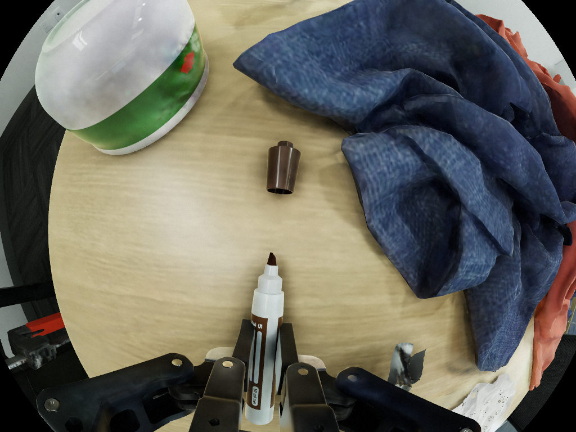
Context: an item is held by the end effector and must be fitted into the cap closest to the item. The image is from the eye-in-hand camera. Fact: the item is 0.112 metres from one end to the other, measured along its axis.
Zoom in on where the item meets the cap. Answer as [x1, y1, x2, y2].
[190, 160, 350, 320]
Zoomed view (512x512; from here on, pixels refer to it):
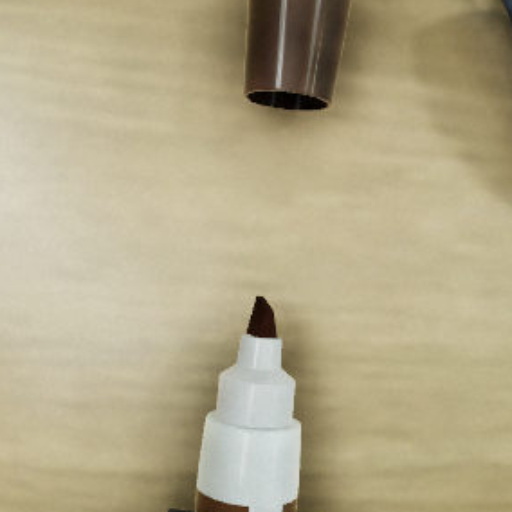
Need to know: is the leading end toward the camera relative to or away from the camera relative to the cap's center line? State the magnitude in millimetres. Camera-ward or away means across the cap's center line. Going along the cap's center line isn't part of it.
2 mm toward
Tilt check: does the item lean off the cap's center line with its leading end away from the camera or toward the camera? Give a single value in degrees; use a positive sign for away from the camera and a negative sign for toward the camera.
+1
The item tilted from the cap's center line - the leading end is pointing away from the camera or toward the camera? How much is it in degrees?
1° away
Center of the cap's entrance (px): (287, 101)
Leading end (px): (264, 296)
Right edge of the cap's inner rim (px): (328, 105)
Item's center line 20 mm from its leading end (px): (252, 415)
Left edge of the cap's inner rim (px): (246, 96)
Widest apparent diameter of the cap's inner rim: 81 px
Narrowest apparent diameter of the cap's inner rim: 17 px
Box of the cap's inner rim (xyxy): [247, 90, 327, 110]
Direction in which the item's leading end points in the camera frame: [0.10, -0.99, 0.12]
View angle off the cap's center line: 78°
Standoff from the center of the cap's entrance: 33 mm
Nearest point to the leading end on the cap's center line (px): (265, 296)
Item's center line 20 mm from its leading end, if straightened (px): (251, 414)
